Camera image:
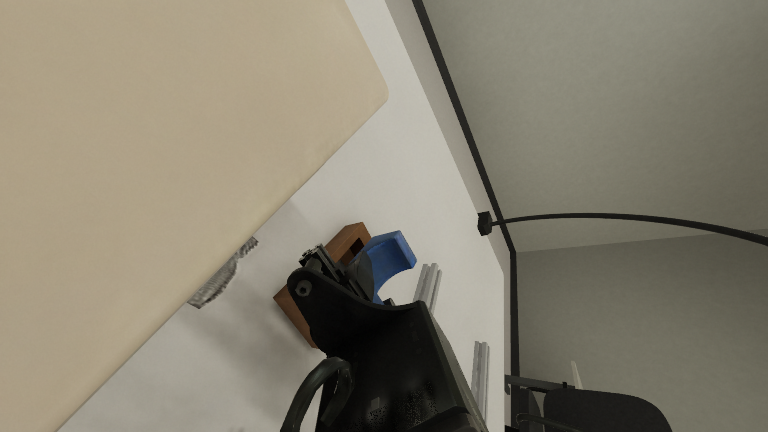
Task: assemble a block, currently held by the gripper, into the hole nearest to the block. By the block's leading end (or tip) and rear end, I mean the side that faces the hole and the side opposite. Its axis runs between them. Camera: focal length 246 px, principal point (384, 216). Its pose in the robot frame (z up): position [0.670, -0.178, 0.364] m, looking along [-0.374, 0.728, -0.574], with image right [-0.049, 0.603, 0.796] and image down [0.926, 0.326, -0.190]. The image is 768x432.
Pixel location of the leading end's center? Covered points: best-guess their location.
(362, 274)
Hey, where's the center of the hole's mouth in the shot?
(348, 276)
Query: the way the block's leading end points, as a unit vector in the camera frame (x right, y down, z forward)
[-0.73, 0.23, 0.64]
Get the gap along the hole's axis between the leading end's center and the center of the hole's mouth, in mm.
11.7 mm
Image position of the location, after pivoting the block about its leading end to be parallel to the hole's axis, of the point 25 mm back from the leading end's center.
(389, 273)
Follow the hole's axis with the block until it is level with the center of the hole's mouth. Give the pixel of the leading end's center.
(350, 275)
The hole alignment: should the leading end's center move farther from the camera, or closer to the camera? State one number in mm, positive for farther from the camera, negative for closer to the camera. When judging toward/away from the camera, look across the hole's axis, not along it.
-2.4
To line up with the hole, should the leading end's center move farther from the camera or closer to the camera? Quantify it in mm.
closer, 2.4 mm
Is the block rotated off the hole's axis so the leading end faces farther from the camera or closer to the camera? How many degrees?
farther, 6 degrees
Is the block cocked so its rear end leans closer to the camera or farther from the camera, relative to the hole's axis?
closer
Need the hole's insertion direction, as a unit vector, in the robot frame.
[0.00, 0.00, -1.00]
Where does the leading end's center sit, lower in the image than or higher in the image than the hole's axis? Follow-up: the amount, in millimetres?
higher, 0.1 mm
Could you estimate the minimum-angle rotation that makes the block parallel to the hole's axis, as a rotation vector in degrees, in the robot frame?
[-6, 0, 0]
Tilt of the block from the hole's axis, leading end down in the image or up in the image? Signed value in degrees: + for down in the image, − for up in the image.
1
